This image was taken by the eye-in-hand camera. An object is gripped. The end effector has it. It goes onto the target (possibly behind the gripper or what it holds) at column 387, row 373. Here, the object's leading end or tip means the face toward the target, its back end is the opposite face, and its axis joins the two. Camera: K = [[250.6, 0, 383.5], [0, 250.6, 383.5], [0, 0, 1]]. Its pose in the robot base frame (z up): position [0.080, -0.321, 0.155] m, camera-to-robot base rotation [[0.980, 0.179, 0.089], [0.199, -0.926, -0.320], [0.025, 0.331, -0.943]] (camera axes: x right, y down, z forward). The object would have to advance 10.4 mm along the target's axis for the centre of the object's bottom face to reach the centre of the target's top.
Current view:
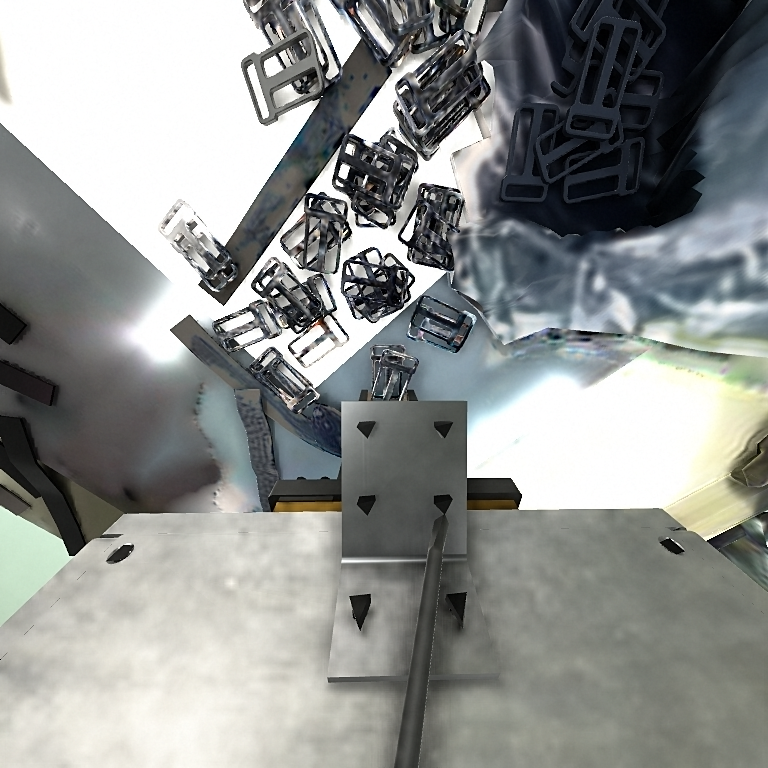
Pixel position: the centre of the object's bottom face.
(392, 381)
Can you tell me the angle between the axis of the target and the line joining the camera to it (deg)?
17
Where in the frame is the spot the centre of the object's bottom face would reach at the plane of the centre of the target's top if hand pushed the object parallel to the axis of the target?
(391, 376)
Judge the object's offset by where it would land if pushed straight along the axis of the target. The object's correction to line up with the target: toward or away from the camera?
Toward
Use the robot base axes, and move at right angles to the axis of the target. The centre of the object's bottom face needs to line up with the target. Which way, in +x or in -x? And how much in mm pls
3 mm -x
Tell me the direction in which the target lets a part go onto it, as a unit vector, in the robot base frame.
[0.00, 0.00, -1.00]
